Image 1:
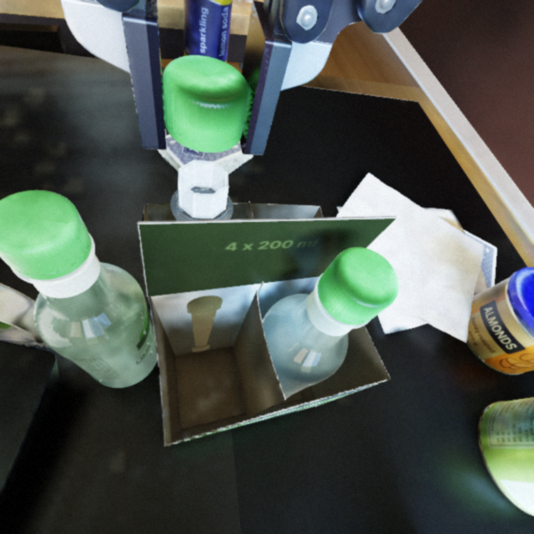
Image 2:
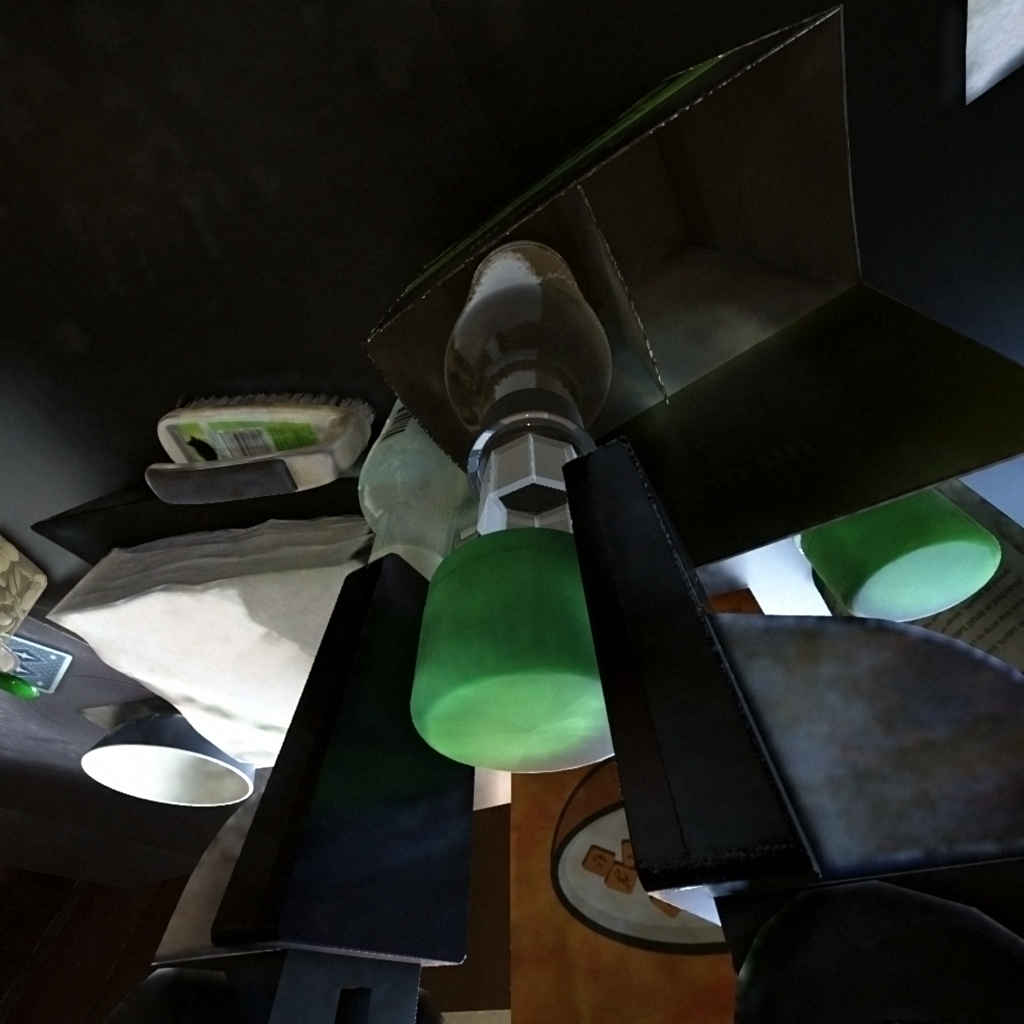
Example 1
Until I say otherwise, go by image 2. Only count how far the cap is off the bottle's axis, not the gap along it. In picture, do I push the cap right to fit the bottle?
Yes
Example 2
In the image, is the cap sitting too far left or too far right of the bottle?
Left
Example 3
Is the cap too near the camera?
Yes
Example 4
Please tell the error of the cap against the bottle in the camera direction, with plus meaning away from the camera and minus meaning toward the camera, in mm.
-3.7 mm
